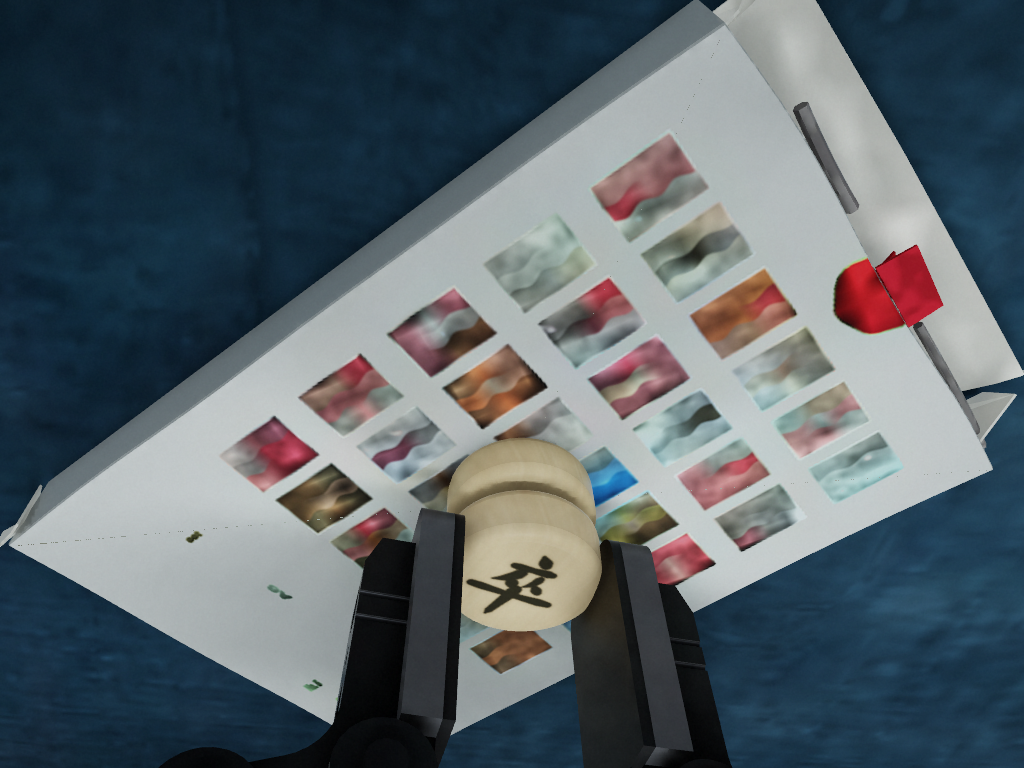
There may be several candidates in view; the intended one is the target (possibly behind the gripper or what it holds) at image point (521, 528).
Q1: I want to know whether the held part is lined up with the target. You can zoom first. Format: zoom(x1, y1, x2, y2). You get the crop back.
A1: zoom(430, 400, 680, 650)
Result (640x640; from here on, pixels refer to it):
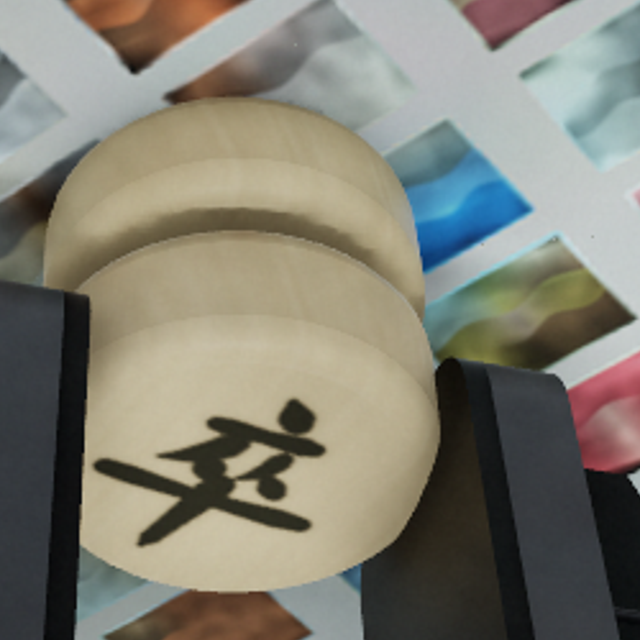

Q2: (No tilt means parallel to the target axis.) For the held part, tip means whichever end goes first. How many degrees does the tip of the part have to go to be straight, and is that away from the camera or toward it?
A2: 5°, away from the camera

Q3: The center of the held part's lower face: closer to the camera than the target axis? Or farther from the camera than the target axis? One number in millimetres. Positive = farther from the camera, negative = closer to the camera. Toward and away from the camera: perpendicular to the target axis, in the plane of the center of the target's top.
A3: +0.5

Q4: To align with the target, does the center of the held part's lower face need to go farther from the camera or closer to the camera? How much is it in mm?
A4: 0.5 mm closer

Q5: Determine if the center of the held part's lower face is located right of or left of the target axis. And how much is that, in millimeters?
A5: 0.1 mm left

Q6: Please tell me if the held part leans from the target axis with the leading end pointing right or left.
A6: Right

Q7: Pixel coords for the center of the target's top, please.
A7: (235, 329)

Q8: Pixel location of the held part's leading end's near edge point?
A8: (226, 218)

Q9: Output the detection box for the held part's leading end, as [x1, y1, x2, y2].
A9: [39, 218, 428, 480]

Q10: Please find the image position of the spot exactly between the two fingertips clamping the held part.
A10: (234, 506)

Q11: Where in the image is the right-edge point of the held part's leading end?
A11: (429, 349)

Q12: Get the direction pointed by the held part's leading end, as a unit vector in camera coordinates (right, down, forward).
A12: [-0.01, -0.62, 0.78]

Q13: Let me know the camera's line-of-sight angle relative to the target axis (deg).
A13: 43

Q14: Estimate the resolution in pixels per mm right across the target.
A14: 15.2

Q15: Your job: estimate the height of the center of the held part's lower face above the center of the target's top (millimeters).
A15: 2.0

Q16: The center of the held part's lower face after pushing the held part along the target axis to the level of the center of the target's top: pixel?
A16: (233, 335)

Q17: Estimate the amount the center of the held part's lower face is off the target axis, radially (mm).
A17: 0.5
